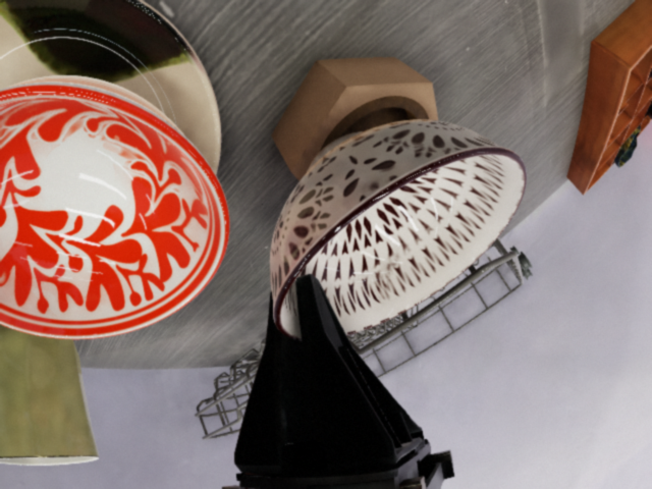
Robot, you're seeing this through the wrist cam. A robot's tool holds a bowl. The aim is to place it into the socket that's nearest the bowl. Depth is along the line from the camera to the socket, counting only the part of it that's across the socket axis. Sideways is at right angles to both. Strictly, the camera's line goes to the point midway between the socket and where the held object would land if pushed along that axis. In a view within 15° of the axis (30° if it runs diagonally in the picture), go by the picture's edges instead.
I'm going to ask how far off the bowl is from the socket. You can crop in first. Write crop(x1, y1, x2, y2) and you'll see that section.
crop(190, 50, 460, 320)
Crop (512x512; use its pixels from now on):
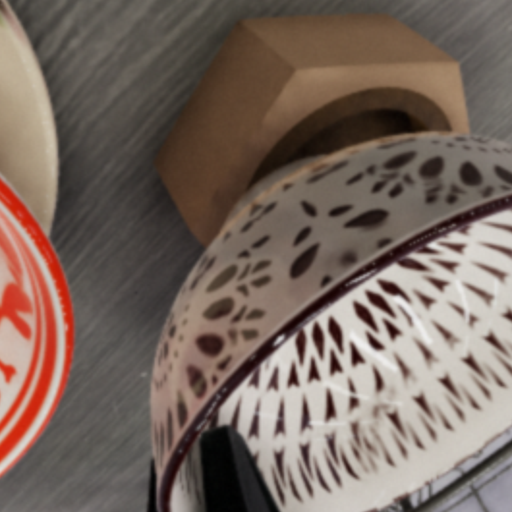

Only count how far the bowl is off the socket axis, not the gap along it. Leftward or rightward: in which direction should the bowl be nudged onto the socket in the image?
Rightward

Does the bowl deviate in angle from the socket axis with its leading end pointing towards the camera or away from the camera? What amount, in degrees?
1.4° away
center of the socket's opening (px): (354, 197)
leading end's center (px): (300, 229)
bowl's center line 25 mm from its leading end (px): (347, 295)
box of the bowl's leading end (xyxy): [213, 152, 378, 296]
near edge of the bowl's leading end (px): (254, 180)
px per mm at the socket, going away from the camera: 2.3
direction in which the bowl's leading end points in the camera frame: [-0.40, -0.76, 0.52]
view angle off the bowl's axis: 49.4°
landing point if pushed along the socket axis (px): (297, 225)
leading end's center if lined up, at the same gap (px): (357, 200)
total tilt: 1.5°
